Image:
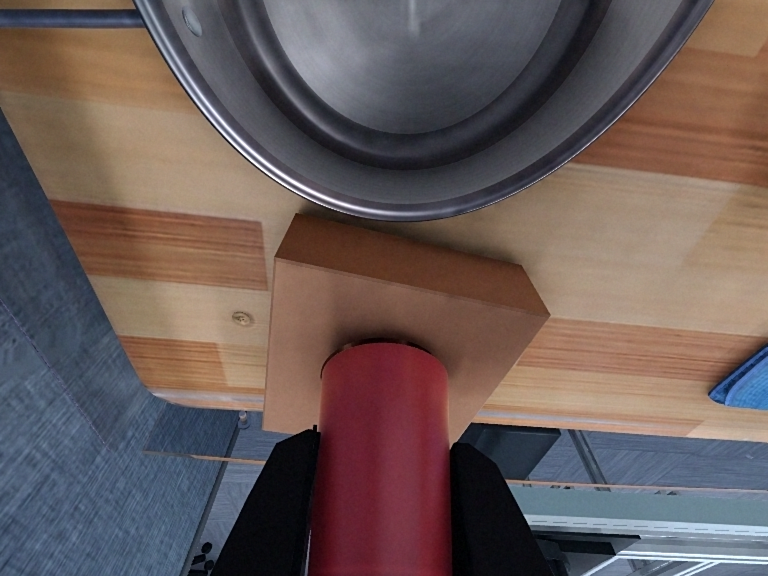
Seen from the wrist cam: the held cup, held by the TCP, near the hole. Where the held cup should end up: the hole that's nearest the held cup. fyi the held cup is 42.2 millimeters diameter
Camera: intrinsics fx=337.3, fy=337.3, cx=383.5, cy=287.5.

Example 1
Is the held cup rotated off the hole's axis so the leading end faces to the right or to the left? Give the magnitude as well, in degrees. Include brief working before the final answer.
Leading end at (384, 381)
30 mm back along its center line: (382, 478)
If it were straight, that would be at (384, 473)
The difference has a component of 2.3 px to the left
At about 3.72 px/mm, that's 2.3 / 3.72 = 0.6 mm
Its rear end leans asin(0.6 / 30) = 1° that way, so its leading end points to the right
=> right, 1 degree
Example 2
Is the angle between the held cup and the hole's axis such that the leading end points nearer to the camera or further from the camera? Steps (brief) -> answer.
Leading end at (384, 381)
30 mm back along its center line: (382, 478)
If it were straight, that would be at (384, 473)
The difference has a component of 5.2 px further from the camera
At about 1.71 px/mm, that's 5.2 / 1.71 = 3.0 mm
Its rear end leans asin(3.0 / 30) = 6° that way, so its leading end points nearer to the camera
=> nearer
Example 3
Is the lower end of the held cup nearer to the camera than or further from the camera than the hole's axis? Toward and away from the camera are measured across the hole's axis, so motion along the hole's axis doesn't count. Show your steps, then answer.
Leading end at (384, 381), hole at (381, 380)
Gap along the axis ≈ 3.0 mm
Pushed straight in, it lands at (384, 373)
Its miss has a component of 6.9 px nearer to the camera
Scale that way ≈ 1.83 px/mm
Offset = 6.9 / 1.83 = 3.8 mm
=> nearer
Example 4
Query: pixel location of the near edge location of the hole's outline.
(381, 337)
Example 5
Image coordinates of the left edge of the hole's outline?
(320, 380)
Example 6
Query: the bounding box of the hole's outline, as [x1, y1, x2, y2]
[320, 337, 442, 415]
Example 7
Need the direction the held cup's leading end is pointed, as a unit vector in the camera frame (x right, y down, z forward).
[0.02, -0.68, 0.73]
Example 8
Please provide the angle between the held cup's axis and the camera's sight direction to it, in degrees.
58 degrees
